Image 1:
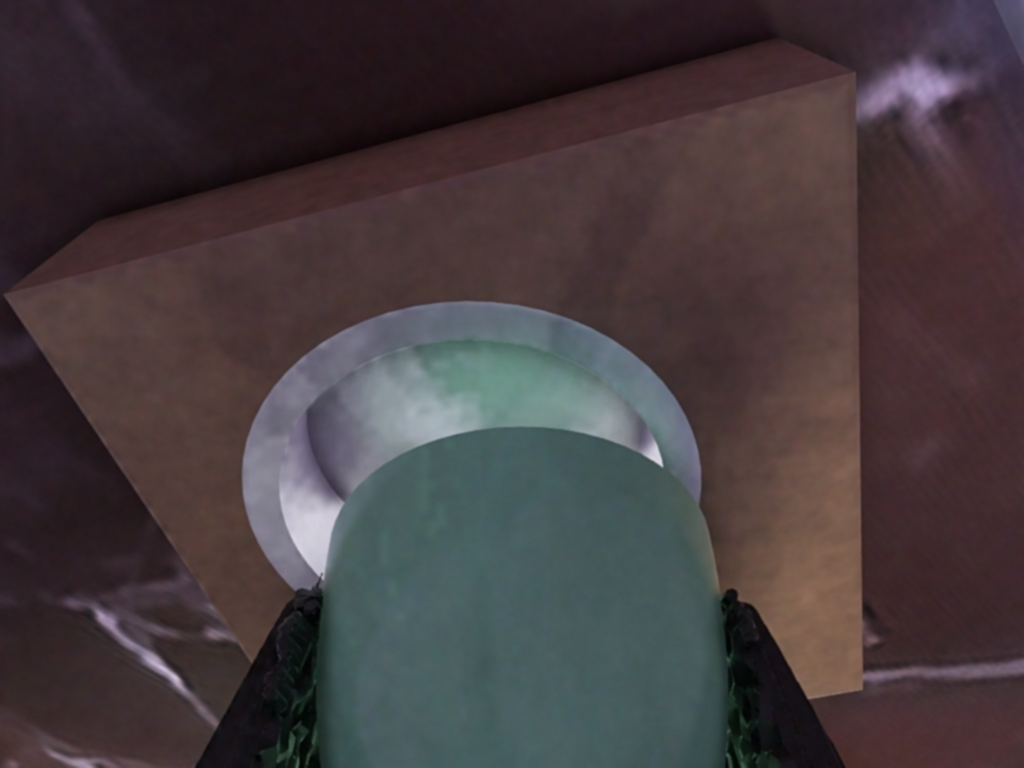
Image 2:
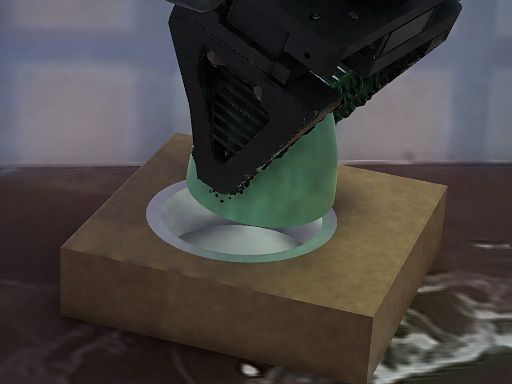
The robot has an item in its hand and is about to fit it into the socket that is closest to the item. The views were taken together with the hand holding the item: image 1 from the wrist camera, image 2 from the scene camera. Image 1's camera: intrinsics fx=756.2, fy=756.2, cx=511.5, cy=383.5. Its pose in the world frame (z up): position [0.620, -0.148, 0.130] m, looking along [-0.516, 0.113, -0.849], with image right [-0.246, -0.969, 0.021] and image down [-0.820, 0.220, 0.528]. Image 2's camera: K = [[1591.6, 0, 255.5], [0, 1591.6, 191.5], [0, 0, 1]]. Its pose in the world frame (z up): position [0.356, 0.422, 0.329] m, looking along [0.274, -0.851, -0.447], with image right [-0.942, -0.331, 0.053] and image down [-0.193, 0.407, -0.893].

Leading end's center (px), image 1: [519, 567]
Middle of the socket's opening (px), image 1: [473, 506]
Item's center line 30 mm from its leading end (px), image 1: [522, 753]
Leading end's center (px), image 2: [260, 187]
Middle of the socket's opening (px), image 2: [241, 215]
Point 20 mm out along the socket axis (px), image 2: [244, 171]
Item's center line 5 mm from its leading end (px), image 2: [262, 176]
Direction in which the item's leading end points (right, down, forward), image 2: [-0.13, 0.85, 0.51]
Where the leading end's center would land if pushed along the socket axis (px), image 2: [259, 211]
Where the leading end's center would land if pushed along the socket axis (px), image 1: [517, 521]
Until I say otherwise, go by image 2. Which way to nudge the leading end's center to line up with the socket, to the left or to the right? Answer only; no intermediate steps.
Left
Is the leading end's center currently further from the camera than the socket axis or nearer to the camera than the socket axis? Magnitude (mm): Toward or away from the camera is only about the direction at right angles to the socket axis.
Further, 4.6 mm
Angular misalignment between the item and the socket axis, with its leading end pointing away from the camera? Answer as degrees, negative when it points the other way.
4
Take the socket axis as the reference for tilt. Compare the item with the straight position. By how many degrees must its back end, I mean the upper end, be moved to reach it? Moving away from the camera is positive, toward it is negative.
+4°
